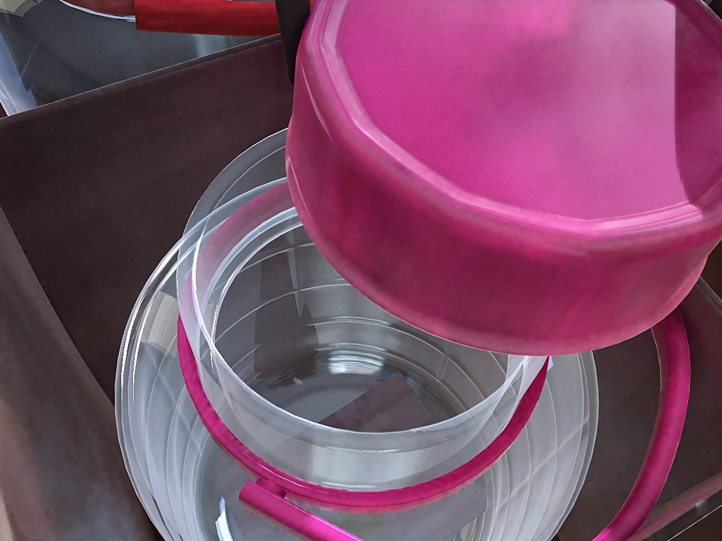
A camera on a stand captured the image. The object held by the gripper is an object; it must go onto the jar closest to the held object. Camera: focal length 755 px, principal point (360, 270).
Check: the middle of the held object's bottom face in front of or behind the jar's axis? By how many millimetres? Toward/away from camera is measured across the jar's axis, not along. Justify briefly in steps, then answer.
Lower end at (498, 168), jar at (372, 260)
Gap along the axis ≈ 11.3 mm
Pushed straight on, it lands at (490, 193)
Its miss has a component of 91.6 px away from the viewer
Scale that way ≈ 3.17 px/mm
Offset = 91.6 / 3.17 = 28.9 mm
=> 28.9 mm behind
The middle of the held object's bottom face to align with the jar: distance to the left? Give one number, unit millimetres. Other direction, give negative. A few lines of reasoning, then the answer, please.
Lower end at (498, 168), jar at (372, 260)
Gap along the axis ≈ 11.3 mm
Pushed straight on, it lands at (490, 193)
Its miss has a component of 99.3 px to the right
Scale that way ≈ 3.82 px/mm
Offset = 99.3 / 3.82 = 26.0 mm
=> 26.0
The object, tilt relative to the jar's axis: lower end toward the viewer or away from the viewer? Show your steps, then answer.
If it were straight, the object would be seen about 39° from end-on
It's seen about 45° from end-on
Its back end leans 45 - 39 = 6° away from the viewer, so its lower end points toward the viewer
=> Toward
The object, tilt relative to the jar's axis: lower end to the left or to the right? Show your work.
Lower end at (498, 168)
30 mm back along its center line: (534, 78)
If it were straight, that would be at (526, 86)
The difference has a component of 6.3 px to the right
At about 4.5 px/mm, that's 6.3 / 4.5 = 1.4 mm
Its back end leans asin(1.4 / 30) = 3° that way, so its lower end points to the left
=> Left
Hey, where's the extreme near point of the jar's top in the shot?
(320, 444)
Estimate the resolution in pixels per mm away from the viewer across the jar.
3.4
